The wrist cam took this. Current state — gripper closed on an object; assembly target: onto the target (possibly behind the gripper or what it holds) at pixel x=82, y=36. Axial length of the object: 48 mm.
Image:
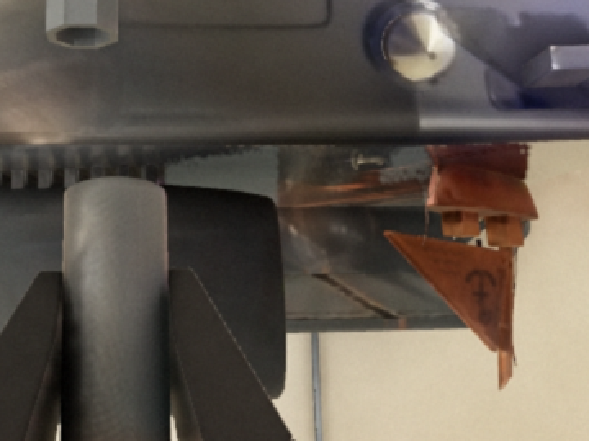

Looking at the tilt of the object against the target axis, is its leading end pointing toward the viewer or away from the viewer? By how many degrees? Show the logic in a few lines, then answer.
If it were straight, the object would be seen about 82° from end-on
It's seen about 70° from end-on
Its tail end leans 82 - 70 = 12° toward the viewer, so its leading end points away from the viewer
So: 12° away
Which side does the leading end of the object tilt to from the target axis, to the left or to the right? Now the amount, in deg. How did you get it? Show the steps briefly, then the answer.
Leading end at (115, 195)
30 mm back along its center line: (115, 380)
If it were straight, that would be at (115, 380)
The difference has a component of 1.1 px to the left
At about 6.4 px/mm, that's 1.1 / 6.4 = 0.2 mm
Its tail end leans asin(0.2 / 30) = 0° that way
So: 0°
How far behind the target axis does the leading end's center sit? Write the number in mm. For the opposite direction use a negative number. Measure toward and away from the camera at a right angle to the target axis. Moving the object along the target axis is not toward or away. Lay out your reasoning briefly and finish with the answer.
Leading end at (115, 195), target at (82, 36)
Gap along the axis ≈ 27.4 mm
Pushed straight on, it lands at (115, 42)
Its miss has a component of 4.9 px away from the viewer
Scale that way ≈ 1.95 px/mm
Offset = 4.9 / 1.95 = 2.5 mm
So: 2.5
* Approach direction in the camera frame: [-0.02, -0.98, 0.21]
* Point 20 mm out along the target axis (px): (81, 149)
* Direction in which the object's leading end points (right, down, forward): [-0.03, -0.91, 0.42]
